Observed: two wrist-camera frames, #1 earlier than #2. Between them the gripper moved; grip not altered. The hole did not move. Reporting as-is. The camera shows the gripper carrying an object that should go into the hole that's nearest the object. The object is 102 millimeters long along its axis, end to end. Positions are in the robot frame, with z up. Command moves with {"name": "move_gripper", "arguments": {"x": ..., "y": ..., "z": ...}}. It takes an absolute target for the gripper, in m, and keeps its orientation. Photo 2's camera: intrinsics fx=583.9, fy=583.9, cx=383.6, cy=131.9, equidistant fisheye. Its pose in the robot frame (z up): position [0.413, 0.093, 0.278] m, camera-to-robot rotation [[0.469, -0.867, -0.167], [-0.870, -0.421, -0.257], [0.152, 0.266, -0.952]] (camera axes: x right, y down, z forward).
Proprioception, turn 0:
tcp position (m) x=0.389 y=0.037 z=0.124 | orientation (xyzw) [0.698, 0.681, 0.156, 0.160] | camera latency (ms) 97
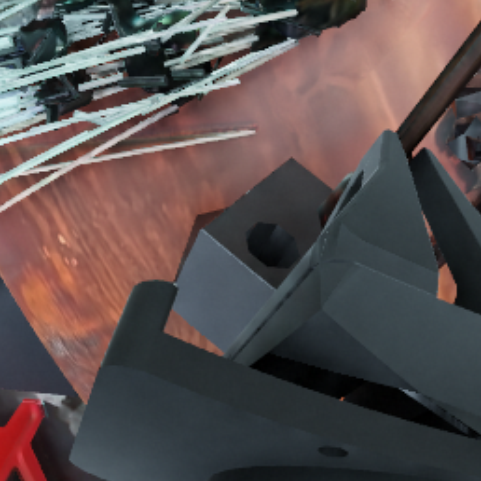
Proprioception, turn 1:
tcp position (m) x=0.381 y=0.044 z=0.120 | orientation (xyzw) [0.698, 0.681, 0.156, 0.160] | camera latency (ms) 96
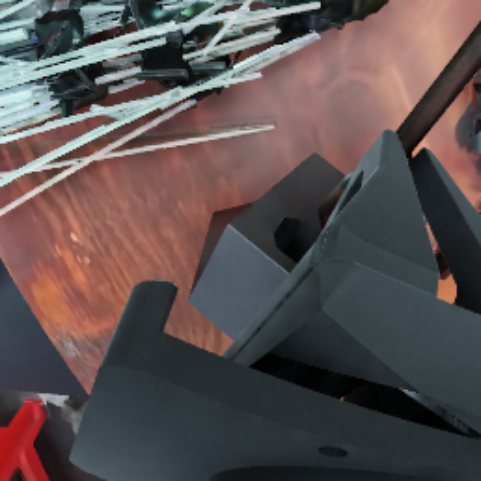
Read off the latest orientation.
[0.698, 0.681, 0.156, 0.160]

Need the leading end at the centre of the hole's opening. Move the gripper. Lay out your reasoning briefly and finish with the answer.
Now at x=0.381 y=0.044 z=0.120
Move by x=-0.011 y=0.008 z=-0.003
x: 0.381 - 0.011 = 0.370
y: 0.044 + 0.008 = 0.052
z: 0.120 - 0.003 = 0.117
=> {"name": "move_gripper", "arguments": {"x": 0.370, "y": 0.052, "z": 0.117}}
